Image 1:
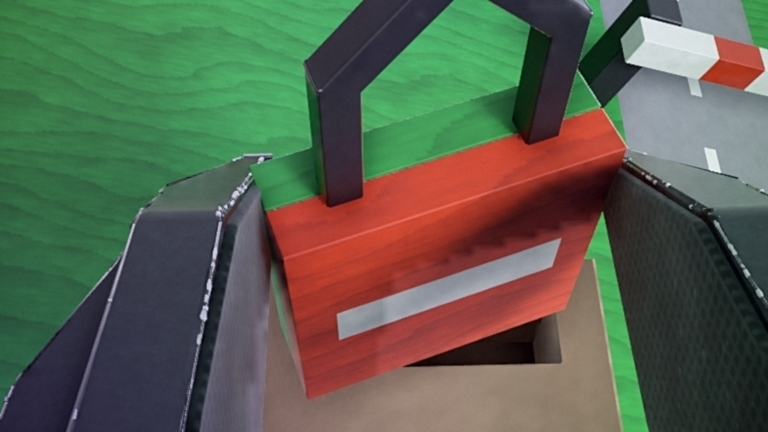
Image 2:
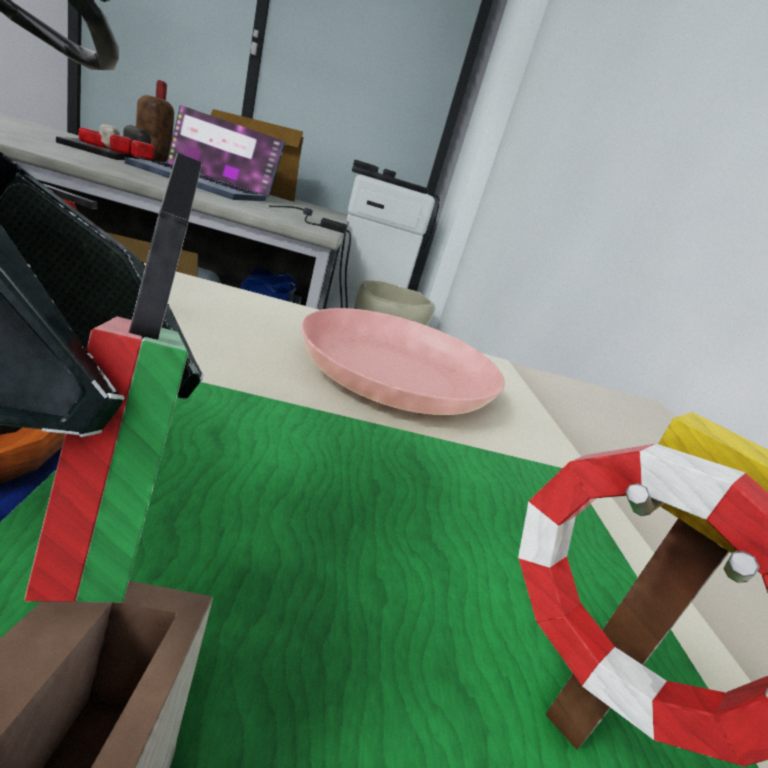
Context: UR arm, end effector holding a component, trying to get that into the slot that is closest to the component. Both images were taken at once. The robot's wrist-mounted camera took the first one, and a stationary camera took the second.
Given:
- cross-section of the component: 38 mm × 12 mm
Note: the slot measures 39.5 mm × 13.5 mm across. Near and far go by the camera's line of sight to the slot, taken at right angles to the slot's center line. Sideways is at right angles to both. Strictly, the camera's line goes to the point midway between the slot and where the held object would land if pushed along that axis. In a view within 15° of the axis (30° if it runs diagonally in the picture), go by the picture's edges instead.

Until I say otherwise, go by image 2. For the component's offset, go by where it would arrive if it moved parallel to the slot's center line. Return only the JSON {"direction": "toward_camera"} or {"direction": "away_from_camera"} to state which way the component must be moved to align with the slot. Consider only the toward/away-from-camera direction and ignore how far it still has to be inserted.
{"direction": "toward_camera"}

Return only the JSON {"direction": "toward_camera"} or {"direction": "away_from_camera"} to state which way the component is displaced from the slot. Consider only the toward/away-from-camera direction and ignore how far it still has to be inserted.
{"direction": "away_from_camera"}

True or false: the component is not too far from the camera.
False

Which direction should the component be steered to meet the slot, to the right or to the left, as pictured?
It should be steered to the right.

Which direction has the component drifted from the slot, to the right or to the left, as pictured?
It has drifted to the left.

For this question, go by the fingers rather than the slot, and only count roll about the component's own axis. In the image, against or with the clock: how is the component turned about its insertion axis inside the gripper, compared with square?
against the clock

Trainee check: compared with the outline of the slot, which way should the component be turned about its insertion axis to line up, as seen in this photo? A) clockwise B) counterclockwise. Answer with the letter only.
A

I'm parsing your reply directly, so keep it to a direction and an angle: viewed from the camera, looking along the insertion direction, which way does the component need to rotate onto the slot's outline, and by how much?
clockwise 19°

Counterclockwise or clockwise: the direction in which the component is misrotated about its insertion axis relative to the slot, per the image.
counterclockwise
